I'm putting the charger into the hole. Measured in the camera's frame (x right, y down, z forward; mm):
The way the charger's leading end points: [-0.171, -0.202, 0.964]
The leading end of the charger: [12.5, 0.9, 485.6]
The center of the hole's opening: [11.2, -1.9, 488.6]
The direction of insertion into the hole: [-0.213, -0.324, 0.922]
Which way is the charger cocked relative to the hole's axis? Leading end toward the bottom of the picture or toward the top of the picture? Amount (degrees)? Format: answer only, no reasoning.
7.4° down
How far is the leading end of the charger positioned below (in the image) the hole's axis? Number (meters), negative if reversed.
0.002
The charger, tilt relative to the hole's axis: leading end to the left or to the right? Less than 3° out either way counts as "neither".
neither
